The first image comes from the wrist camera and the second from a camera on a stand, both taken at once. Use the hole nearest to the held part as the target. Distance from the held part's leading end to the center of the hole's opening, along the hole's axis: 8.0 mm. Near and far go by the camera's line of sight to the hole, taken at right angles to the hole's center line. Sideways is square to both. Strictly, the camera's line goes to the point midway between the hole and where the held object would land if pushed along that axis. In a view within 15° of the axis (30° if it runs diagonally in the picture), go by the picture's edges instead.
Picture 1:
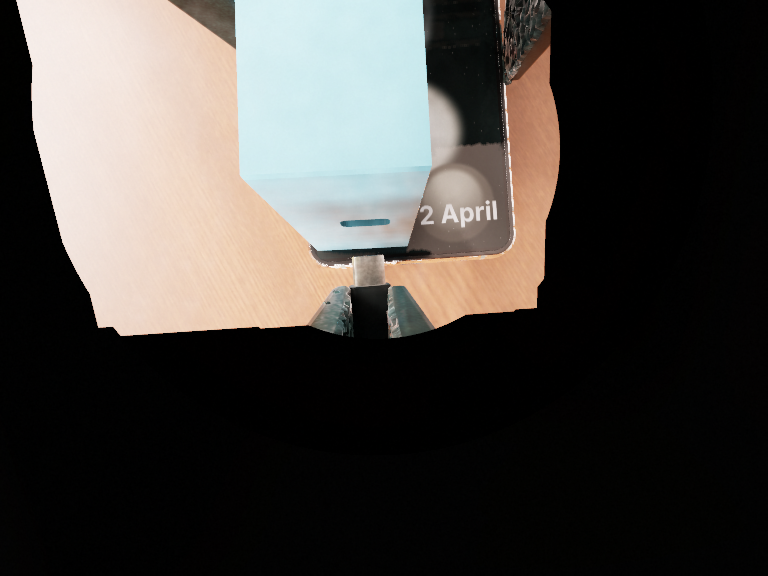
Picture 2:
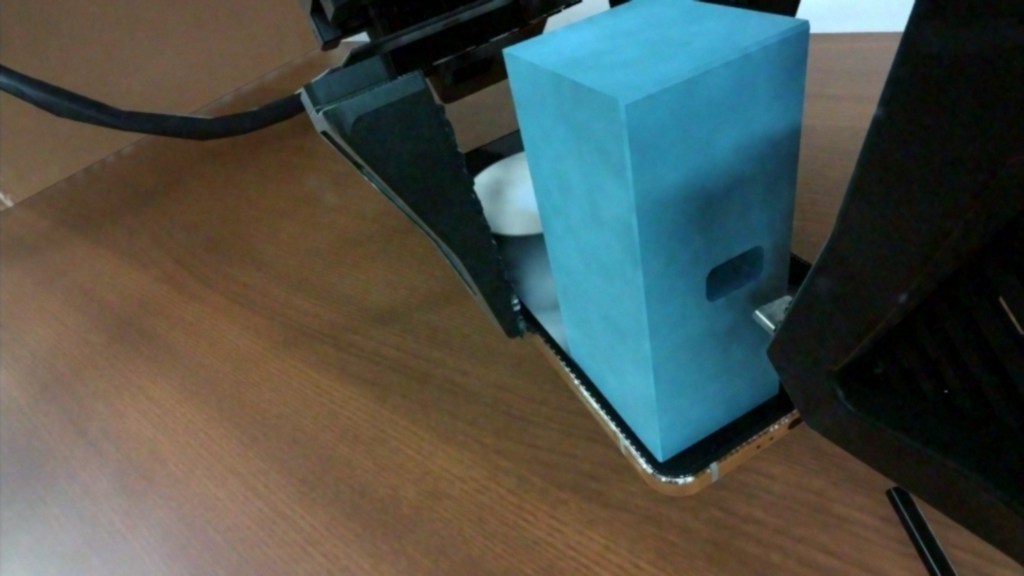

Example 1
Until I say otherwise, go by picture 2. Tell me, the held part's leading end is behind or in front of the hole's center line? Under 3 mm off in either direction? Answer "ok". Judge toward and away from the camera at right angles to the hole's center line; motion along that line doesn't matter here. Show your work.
Picture 2: leading end at (770, 305), hole at (735, 274)
Picture 1: leading end at (367, 255), hole at (365, 223)
Let g be the gap along the axis, d the offset away from picture 2's camera, and s the offset downward in picture 2
s ≈ 1.1 mm
In picture 2 it looks 7.5 mm out along the axis: 0.82 g + 0.58 d = 7.5
In picture 1 it looks 0.3 mm across the axis (right is positive): 0.67 d - 0.74 s = 0.3
Solving: g = 8.0 mm, d = 1.7 mm
Final answer: ok
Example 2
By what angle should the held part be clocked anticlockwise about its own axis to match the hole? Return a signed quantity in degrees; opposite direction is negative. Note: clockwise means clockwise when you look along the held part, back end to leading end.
10
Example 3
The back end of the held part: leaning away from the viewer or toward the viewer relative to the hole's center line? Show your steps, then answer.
Leading end at (770, 305)
10 mm back along its center line: (818, 347)
If it were straight, that would be at (820, 339)
The difference has a component of 5.4 px away from the viewer
At about 3.2 px/mm, that's 5.4 / 3.2 = 1.7 mm
Its back end leans asin(1.7 / 10) = 10° that way, so its leading end points toward the viewer
Final answer: away
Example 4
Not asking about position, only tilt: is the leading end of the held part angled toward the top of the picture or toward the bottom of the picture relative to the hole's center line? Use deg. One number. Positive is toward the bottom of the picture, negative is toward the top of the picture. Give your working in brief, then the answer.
Leading end at (770, 305)
10 mm back along its center line: (818, 347)
If it were straight, that would be at (820, 339)
The difference has a component of 8.5 px toward the bottom of the picture
At about 6.71 px/mm, that's 8.5 / 6.71 = 1.3 mm
Its back end leans asin(1.3 / 10) = 7° that way, so its leading end points toward the top of the picture
Final answer: -7
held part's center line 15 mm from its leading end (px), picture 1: (371, 313)
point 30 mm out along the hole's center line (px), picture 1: (371, 343)
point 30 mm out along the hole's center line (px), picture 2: (894, 378)
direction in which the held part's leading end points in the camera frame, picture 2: [-0.47, -0.63, 0.62]
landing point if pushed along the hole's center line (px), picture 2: (735, 282)
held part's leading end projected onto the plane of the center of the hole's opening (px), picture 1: (366, 224)
